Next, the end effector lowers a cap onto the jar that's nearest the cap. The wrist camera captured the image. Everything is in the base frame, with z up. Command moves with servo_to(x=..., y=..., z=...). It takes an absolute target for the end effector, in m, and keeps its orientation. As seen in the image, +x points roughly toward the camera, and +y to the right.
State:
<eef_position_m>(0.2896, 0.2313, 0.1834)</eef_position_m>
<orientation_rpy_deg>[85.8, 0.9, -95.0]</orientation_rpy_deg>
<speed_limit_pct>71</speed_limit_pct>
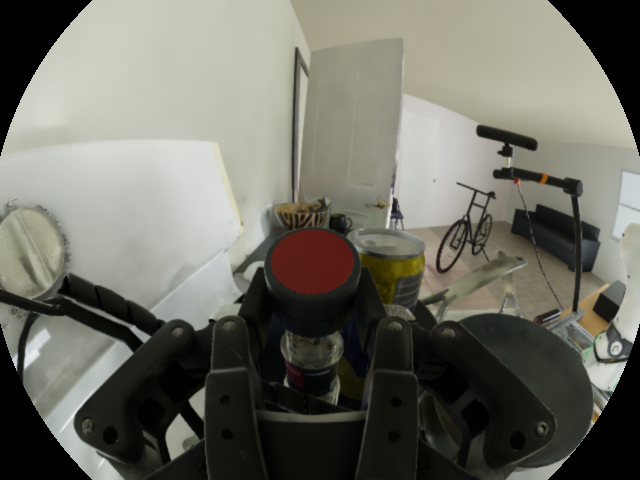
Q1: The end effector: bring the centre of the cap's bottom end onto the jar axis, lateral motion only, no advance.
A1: servo_to(x=0.2838, y=0.2317, z=0.1834)
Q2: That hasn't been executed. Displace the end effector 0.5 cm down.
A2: servo_to(x=0.2896, y=0.2313, z=0.1784)
